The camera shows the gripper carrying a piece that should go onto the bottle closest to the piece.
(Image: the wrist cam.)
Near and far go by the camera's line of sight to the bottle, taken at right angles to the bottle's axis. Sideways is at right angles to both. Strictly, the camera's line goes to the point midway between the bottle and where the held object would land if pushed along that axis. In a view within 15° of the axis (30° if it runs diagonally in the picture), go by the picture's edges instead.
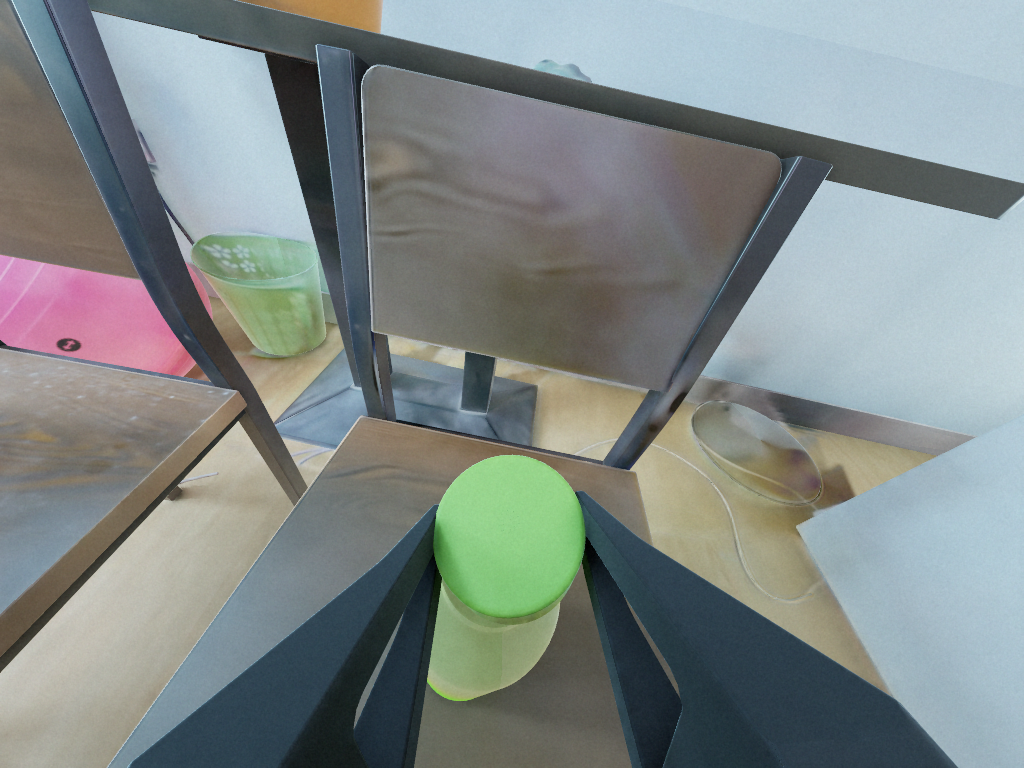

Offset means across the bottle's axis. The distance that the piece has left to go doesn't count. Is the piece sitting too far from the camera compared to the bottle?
Yes
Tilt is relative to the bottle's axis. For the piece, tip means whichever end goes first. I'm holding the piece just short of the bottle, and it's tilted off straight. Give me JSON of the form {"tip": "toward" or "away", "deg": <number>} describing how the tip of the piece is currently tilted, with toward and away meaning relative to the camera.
{"tip": "away", "deg": 9}
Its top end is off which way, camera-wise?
Toward the camera.
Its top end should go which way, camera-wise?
Away from the camera.
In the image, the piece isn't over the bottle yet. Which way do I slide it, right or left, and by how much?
Left, 2.7 mm
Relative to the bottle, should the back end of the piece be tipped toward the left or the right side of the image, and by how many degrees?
Toward the right side, 10 degrees
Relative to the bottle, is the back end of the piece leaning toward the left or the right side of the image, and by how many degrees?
Toward the left side, 10 degrees
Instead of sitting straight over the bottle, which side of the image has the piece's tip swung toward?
Right
